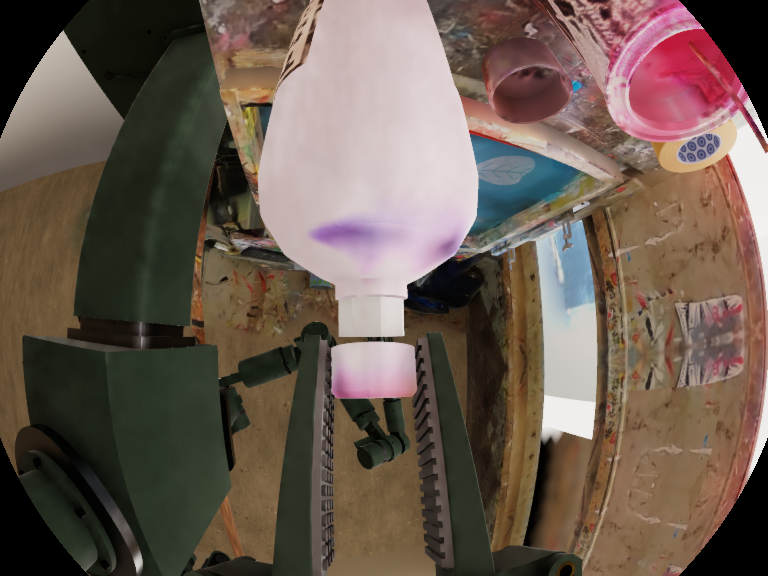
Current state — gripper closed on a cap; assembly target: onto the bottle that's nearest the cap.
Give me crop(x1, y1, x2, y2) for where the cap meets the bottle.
crop(310, 300, 450, 440)
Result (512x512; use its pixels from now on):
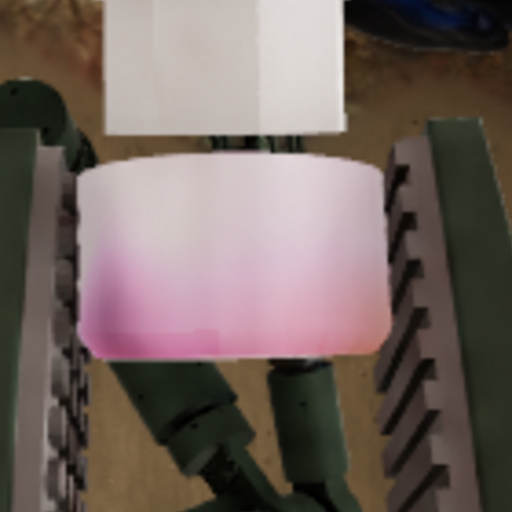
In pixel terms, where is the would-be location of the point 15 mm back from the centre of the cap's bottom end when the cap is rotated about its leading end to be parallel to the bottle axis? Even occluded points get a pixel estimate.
(234,344)
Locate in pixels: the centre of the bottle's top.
(227,133)
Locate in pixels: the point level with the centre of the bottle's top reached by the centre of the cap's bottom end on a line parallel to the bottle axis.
(230,133)
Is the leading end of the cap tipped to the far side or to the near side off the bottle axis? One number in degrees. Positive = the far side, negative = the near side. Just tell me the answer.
13.7
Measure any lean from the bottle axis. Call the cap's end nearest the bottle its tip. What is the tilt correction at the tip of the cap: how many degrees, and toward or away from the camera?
13.7° toward the camera
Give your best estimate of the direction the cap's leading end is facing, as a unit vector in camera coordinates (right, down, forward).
[-0.03, -0.92, 0.39]
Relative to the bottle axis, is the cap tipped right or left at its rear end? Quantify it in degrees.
right, 0.3°
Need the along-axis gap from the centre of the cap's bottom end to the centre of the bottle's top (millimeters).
4 mm
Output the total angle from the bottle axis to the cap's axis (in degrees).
13.7°
